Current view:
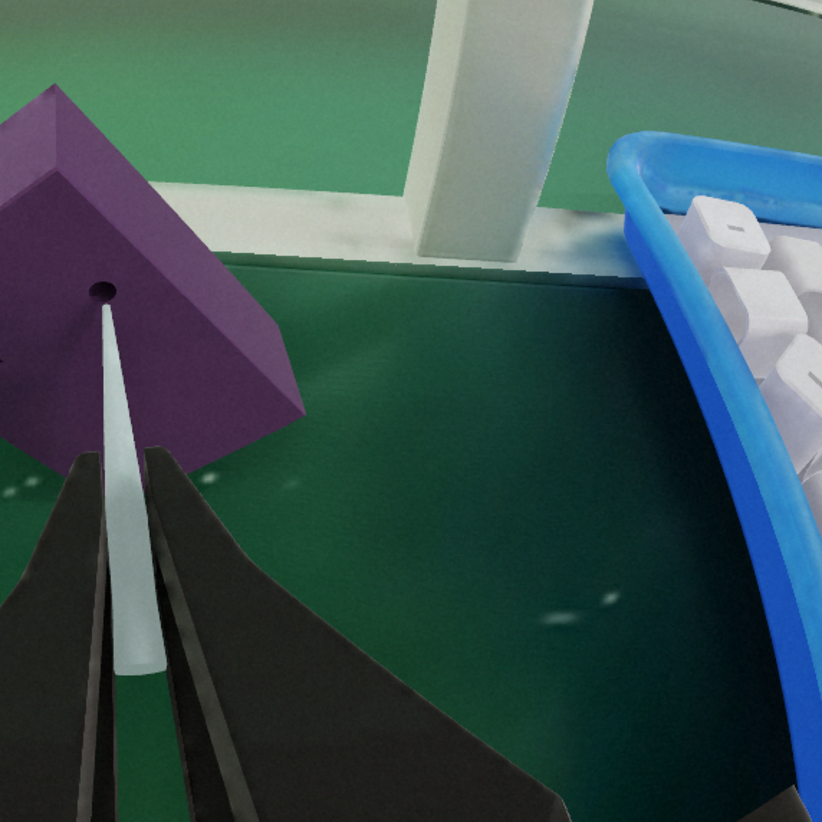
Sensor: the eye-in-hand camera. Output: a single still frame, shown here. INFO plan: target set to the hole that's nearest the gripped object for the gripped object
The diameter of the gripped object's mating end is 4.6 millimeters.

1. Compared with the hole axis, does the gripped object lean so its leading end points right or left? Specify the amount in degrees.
0 degrees
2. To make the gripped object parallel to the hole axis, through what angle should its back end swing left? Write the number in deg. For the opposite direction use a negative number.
0
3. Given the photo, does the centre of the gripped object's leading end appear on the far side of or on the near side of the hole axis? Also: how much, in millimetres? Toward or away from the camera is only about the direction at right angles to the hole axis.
0.5 mm to the far side
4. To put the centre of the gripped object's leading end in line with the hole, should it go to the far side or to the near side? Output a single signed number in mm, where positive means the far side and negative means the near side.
-0.5
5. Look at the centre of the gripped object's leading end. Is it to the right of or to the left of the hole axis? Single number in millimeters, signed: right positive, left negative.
+0.4
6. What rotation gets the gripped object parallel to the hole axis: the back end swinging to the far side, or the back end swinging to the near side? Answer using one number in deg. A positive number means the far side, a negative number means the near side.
-7
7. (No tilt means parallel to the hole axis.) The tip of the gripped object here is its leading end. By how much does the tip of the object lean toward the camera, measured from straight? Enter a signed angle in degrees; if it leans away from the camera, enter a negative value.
7°
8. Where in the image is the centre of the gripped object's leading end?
(106,306)
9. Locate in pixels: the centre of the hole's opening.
(102,292)
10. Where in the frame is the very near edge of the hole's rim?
(101,281)
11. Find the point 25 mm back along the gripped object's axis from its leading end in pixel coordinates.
(117,425)
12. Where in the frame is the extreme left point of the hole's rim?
(88,293)
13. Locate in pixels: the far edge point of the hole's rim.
(103,302)
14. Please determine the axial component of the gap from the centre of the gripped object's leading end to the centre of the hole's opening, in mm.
3.5
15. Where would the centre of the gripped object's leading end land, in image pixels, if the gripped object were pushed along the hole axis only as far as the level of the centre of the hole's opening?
(105,293)
